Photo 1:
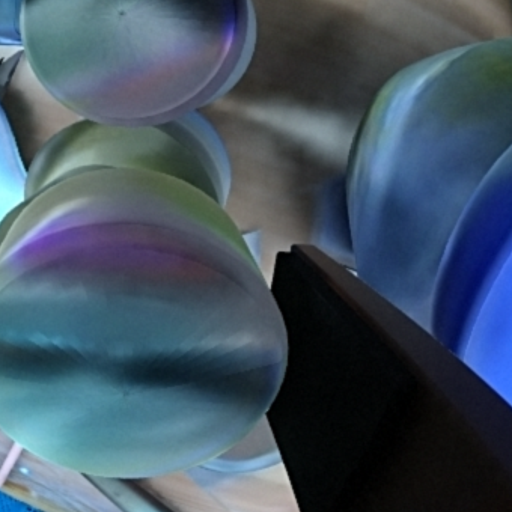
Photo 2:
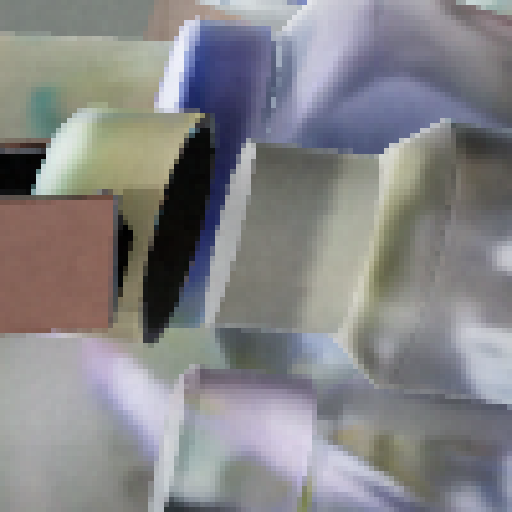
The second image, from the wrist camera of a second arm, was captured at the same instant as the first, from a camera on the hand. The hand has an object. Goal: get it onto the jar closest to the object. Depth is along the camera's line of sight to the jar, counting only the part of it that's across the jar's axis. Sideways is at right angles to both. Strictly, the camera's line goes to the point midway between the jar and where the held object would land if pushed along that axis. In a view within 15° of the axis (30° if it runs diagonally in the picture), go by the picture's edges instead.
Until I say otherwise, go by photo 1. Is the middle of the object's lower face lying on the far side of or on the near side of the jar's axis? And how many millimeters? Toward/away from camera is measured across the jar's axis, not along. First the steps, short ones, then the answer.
Photo 1: leading end at (125,300), jar at (71,281)
Photo 2: leading end at (178,228), jar at (228,232)
Let g be the gap along the axis, d the offset away from photo 1's camera, and s the offset to the right in photo 1
s ≈ 10.8 mm
In photo 1 it looks -2.9 mm out along the axis: 0.65 g + 0.76 d - 0.08 s = -2.9
In photo 2 it looks 8.7 mm out along the axis: 0.99 g - 0.07 d + 0.08 s = 8.7
Solving: g = 7.3 mm, d = -8.9 mm
So: 8.9 mm to the near side

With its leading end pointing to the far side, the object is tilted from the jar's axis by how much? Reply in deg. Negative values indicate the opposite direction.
9

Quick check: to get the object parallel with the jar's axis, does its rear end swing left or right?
left
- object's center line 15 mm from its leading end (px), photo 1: (123,357)
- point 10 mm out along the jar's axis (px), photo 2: (170,228)
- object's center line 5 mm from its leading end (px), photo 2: (151,226)
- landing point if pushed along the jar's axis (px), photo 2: (220,232)
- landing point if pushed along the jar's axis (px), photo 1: (135,279)

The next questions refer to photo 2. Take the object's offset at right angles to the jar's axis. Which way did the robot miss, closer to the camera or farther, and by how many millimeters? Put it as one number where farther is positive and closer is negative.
+14.1 mm

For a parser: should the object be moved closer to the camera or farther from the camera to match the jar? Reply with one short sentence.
It should be moved closer to the camera.
